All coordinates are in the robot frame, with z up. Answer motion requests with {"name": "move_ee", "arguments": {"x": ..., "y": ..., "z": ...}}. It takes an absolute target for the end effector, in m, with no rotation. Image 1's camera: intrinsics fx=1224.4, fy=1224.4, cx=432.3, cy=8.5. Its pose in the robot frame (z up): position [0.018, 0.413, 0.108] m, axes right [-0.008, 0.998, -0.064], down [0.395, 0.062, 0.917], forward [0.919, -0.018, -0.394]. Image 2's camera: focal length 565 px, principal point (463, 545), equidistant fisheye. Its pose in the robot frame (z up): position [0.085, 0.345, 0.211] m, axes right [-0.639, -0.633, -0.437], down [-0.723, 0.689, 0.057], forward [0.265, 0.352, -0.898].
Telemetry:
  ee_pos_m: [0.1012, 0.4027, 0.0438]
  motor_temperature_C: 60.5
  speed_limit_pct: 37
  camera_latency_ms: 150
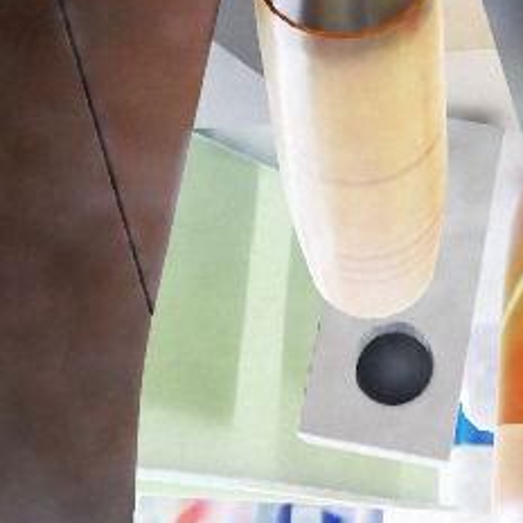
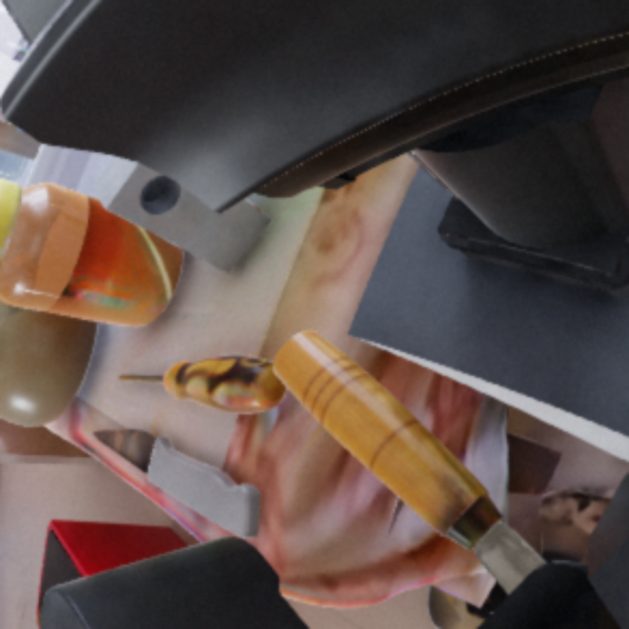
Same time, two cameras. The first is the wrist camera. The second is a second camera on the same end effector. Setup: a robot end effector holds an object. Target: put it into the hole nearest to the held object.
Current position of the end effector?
[0.1012, 0.4027, 0.0438]
